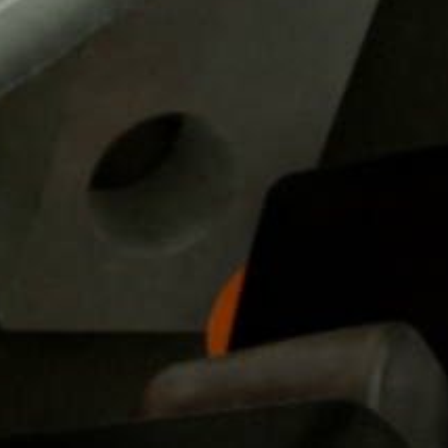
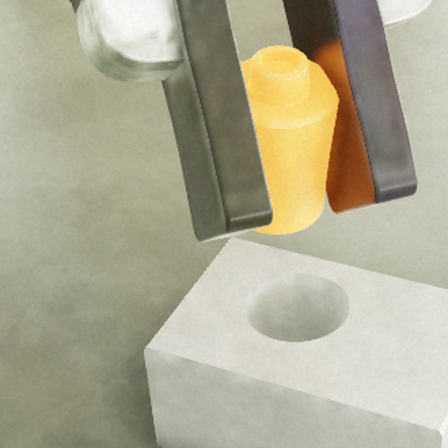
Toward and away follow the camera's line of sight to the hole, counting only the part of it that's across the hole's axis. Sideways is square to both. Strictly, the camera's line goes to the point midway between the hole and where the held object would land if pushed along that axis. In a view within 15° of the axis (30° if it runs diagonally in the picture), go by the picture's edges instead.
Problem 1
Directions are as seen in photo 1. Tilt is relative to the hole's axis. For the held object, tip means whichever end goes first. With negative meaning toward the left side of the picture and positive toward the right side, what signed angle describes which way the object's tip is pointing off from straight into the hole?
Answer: -7°

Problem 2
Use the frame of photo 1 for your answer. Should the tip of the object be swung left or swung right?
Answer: It should be swung right.

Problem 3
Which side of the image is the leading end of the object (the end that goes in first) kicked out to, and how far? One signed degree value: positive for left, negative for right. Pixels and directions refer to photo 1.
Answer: 7°

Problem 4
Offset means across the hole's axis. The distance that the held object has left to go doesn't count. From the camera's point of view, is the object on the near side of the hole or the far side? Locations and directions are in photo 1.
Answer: The far side.
